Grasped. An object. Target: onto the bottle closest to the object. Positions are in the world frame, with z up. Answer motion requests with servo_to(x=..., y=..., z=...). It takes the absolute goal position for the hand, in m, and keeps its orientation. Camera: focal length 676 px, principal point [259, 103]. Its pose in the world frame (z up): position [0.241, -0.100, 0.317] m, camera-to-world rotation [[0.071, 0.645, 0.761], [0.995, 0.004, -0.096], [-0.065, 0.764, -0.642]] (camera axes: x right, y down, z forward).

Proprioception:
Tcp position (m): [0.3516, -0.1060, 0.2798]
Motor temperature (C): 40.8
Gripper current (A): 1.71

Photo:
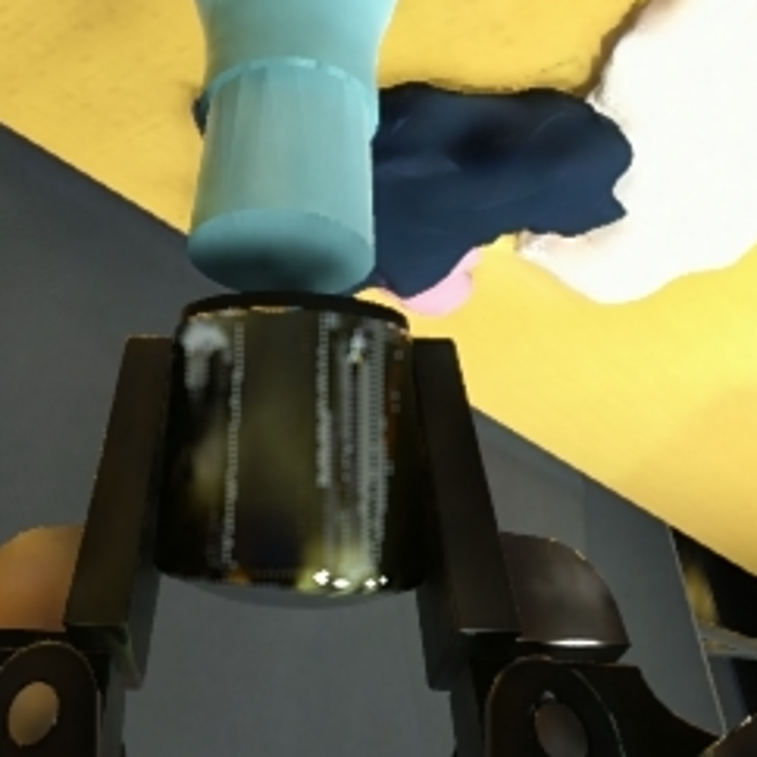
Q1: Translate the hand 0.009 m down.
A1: servo_to(x=0.3516, y=-0.1060, z=0.2708)
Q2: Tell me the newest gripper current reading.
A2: 1.71 A
